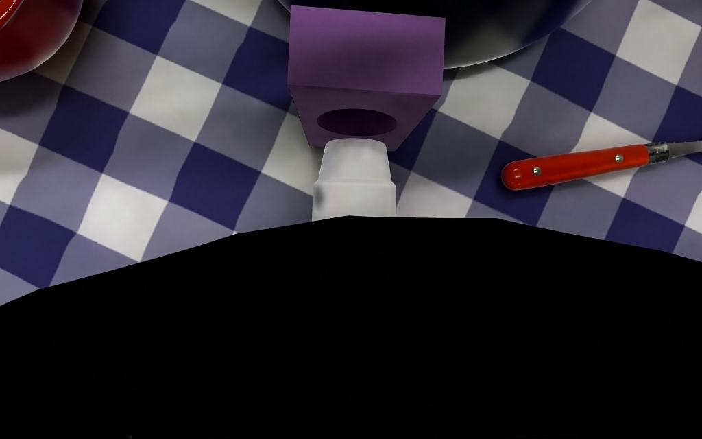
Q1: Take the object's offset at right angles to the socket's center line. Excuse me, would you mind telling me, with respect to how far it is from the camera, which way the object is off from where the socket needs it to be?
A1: Too far from the camera

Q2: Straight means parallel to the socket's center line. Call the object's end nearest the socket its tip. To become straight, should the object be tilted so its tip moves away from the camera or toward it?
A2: It should be tilted so its tip moves away from the camera.

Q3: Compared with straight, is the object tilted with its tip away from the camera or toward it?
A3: It's tilted with its tip toward the camera.

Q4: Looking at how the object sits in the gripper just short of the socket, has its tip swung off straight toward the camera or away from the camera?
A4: Its tip has swung 5° toward the camera.
